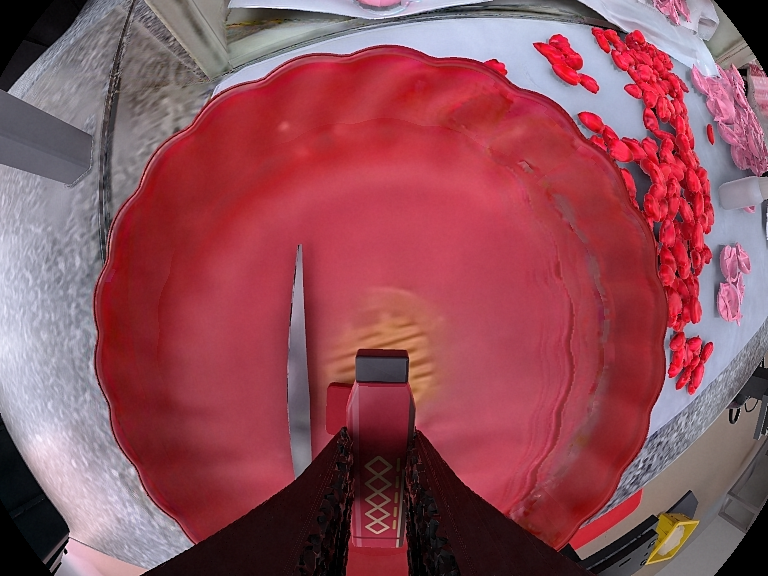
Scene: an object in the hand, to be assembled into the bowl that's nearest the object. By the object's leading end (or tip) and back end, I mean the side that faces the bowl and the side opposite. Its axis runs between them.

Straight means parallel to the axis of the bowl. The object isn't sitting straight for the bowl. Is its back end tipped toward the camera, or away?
Away
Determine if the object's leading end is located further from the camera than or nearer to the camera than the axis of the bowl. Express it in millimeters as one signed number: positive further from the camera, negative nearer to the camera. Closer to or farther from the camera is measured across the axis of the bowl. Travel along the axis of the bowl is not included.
15.5
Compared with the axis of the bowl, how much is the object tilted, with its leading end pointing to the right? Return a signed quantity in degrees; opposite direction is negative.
1
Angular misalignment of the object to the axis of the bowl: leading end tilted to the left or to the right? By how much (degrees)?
right, 1°
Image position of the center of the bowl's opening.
(384, 411)
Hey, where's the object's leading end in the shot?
(380, 460)
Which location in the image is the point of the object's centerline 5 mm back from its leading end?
(379, 470)
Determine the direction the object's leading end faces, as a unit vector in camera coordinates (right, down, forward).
[0.00, -0.10, 1.00]
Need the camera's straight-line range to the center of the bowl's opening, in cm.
9.7 cm
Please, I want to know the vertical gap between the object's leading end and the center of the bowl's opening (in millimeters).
5.0 mm
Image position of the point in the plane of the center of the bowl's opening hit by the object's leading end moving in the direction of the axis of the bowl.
(379, 452)
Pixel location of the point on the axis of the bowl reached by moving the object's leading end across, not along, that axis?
(385, 417)
